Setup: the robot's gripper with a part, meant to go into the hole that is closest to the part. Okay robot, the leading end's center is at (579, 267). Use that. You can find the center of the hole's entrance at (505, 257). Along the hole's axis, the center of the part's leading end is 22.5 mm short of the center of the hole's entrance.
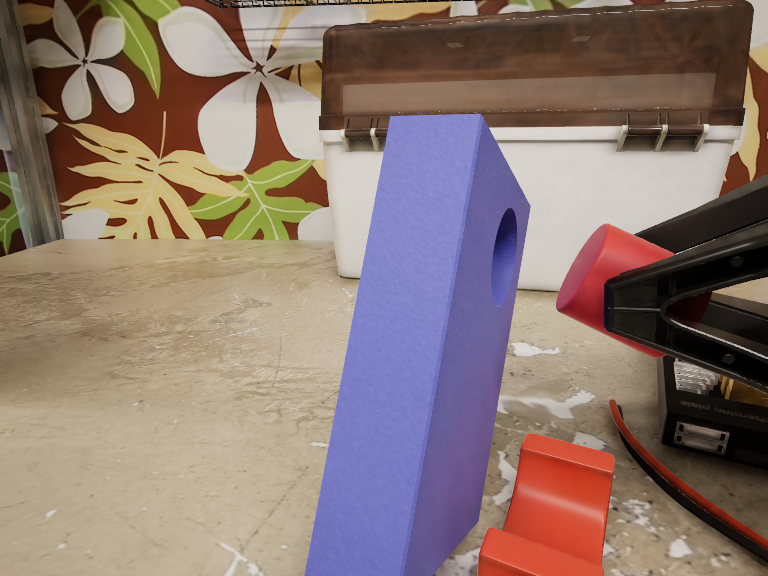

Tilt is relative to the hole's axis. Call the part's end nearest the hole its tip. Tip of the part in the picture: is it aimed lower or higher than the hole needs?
higher
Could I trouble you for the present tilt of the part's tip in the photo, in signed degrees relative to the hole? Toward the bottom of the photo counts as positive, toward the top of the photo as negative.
-20°
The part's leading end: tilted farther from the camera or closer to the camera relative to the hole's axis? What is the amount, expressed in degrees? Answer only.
16° closer
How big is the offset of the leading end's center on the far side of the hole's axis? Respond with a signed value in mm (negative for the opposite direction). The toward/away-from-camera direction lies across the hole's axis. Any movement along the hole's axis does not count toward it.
-0.4
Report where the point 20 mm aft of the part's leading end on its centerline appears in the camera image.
(644, 297)
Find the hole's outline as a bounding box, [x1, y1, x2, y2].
[491, 207, 517, 306]
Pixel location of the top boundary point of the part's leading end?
(604, 222)
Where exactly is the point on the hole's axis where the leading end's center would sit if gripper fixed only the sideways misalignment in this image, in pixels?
(580, 265)
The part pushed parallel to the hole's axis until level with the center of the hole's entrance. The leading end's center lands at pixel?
(504, 258)
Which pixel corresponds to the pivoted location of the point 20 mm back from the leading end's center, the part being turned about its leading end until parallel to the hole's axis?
(656, 275)
